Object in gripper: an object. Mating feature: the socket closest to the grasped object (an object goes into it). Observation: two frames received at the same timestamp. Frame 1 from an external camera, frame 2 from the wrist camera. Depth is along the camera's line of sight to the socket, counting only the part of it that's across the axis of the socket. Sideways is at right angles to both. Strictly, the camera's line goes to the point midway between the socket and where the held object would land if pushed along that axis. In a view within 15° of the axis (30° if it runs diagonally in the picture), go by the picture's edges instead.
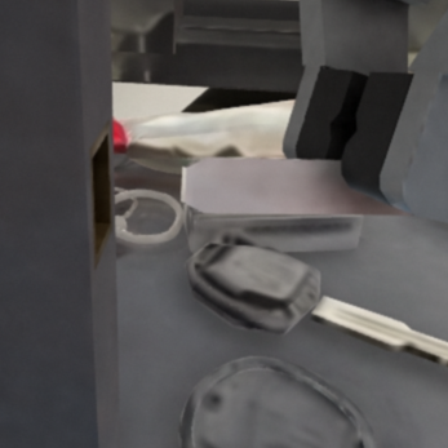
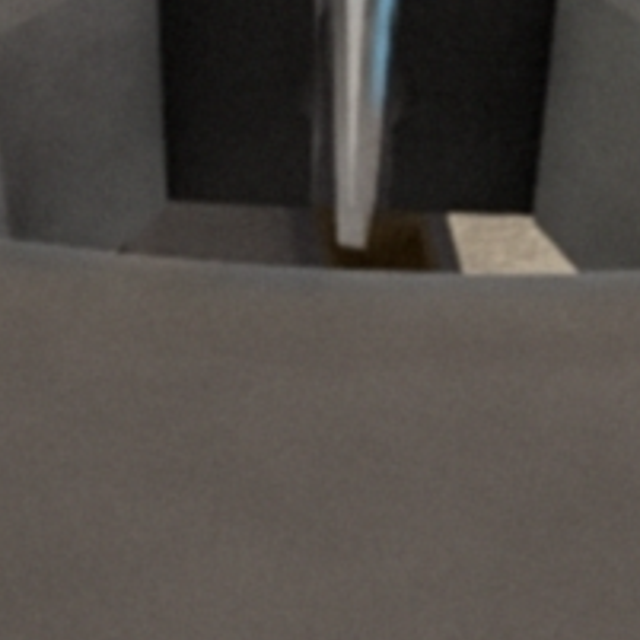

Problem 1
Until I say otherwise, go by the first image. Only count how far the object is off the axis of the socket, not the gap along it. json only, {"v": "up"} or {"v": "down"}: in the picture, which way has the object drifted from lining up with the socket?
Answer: {"v": "up"}
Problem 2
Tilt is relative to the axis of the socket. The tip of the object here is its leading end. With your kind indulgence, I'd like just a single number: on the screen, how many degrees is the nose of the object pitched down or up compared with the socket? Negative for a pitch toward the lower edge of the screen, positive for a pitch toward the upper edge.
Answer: -3.5°
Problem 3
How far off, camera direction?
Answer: 7 mm too far from the camera.
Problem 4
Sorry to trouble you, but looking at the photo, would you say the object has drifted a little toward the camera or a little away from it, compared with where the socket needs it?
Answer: away
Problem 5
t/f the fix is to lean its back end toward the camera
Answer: true
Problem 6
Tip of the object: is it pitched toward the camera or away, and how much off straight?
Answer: Toward, 22.8°
